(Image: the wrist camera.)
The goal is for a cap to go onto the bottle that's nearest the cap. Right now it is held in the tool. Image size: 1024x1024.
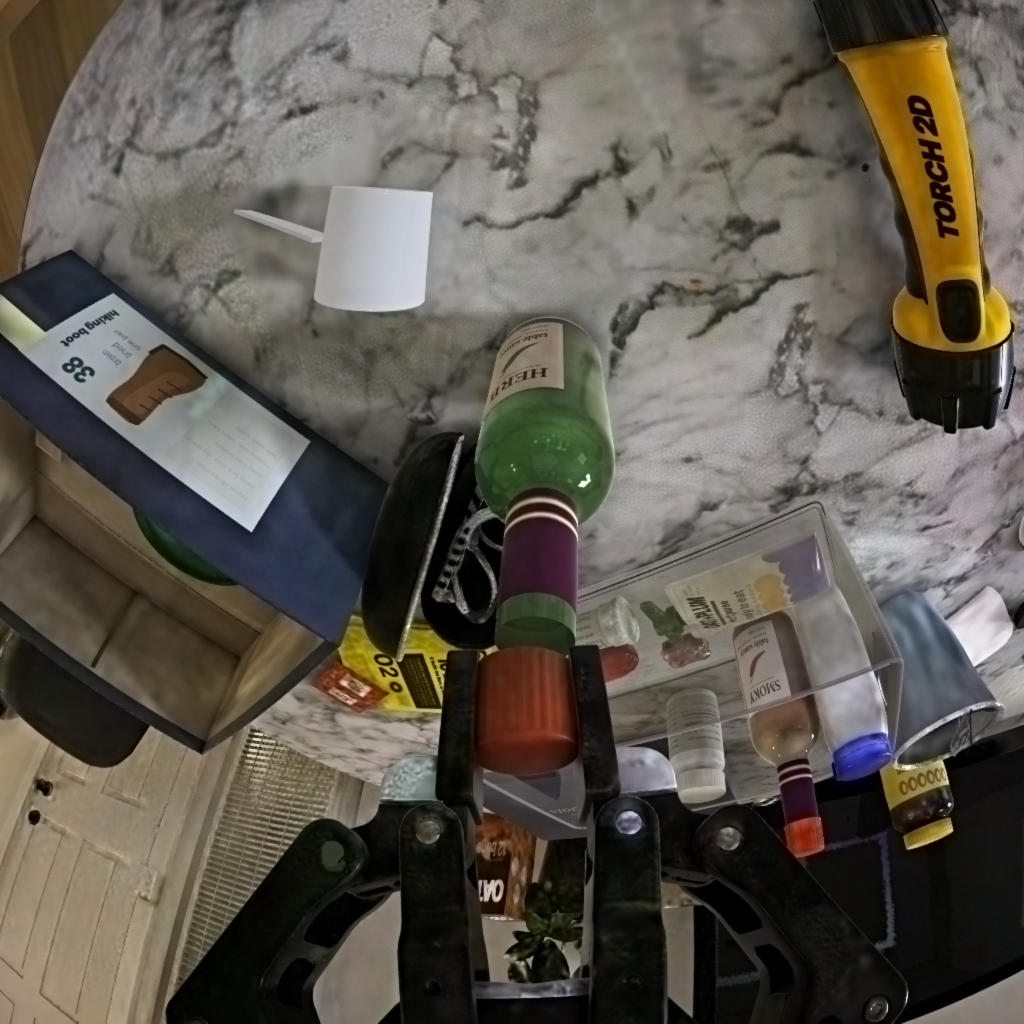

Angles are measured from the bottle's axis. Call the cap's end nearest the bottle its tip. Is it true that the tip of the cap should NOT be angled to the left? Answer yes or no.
yes
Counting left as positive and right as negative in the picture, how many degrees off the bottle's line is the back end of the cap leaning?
-5°
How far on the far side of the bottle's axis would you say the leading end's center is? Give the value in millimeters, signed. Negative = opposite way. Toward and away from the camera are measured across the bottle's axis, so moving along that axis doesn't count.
-1.4
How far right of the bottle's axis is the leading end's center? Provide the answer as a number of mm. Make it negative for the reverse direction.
-2.2
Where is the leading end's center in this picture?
(523, 674)
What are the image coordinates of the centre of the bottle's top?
(534, 641)
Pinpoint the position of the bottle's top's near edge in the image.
(536, 616)
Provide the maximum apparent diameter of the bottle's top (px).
82
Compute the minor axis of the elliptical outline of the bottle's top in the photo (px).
47
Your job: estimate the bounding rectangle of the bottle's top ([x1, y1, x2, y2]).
[494, 616, 575, 663]
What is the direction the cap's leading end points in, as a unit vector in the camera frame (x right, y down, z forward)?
[-0.01, -0.65, 0.76]
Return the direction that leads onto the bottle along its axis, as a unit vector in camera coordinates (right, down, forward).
[0.08, -0.65, 0.76]
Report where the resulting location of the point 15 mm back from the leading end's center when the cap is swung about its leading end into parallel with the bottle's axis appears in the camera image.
(518, 730)
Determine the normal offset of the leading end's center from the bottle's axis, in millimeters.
2.6
